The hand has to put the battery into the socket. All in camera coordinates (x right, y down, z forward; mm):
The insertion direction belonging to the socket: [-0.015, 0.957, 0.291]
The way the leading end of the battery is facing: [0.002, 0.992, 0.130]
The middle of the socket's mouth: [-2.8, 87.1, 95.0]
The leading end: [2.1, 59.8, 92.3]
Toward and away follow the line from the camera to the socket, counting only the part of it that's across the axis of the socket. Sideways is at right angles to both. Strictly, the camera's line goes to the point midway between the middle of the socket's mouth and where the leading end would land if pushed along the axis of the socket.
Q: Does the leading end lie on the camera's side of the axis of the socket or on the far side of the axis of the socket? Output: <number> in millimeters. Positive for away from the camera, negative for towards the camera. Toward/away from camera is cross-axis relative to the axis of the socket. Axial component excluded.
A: 5.4
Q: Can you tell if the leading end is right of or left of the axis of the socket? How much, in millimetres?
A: 4.4 mm right
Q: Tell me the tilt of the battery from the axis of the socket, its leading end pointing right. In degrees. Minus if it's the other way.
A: 1
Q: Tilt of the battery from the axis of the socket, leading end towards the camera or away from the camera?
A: towards
